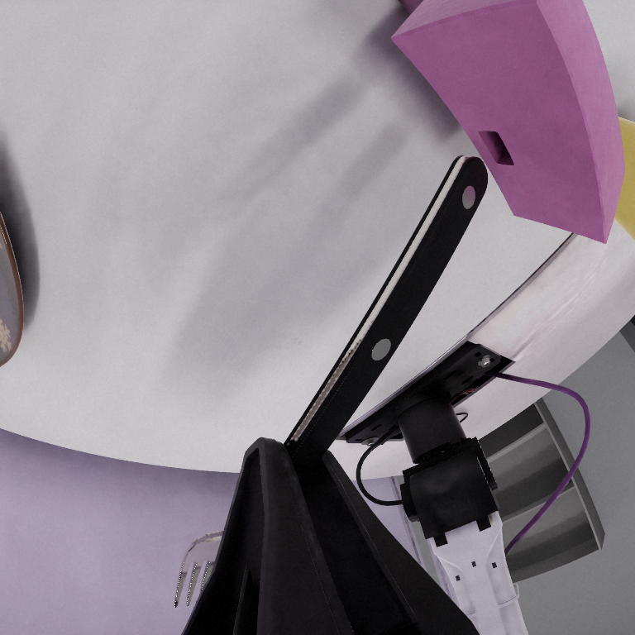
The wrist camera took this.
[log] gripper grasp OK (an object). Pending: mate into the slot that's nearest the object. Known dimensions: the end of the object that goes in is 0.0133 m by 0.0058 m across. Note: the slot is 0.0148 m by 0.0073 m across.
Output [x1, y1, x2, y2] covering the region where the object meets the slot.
[340, 40, 610, 310]
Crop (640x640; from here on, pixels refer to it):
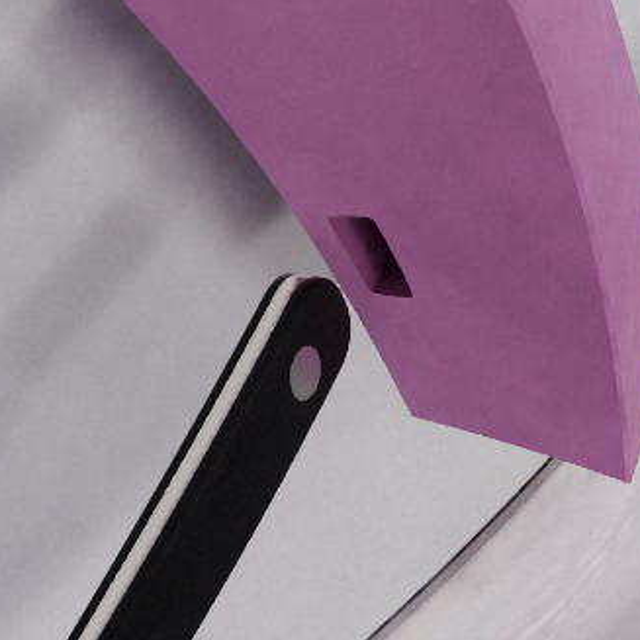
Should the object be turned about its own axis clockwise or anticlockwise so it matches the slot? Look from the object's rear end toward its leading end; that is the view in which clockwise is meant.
anticlockwise
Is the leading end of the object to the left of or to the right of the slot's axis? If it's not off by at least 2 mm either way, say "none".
left
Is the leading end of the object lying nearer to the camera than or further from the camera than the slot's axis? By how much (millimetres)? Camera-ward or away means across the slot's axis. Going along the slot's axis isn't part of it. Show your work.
Leading end at x=326, y=288, slot at x=371, y=257
Gap along the axis ≈ 10.1 mm
Pushed straight in, it lands at x=355, y=231
Its miss has a component of 14.9 px nearer to the camera
Scale that way ≈ 4.37 px/mm
Offset = 14.9 / 4.37 = 3.4 mm
So: 3.4 mm nearer
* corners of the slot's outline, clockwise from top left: x=324, y=215, x=373, y=216, x=415, y=299, x=370, y=293
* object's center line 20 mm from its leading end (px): x=256, y=421
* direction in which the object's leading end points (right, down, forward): [0.51, -0.85, -0.14]
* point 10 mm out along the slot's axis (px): x=344, y=314
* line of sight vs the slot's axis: 54 deg
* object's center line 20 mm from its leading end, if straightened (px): x=257, y=420
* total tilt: 0 deg
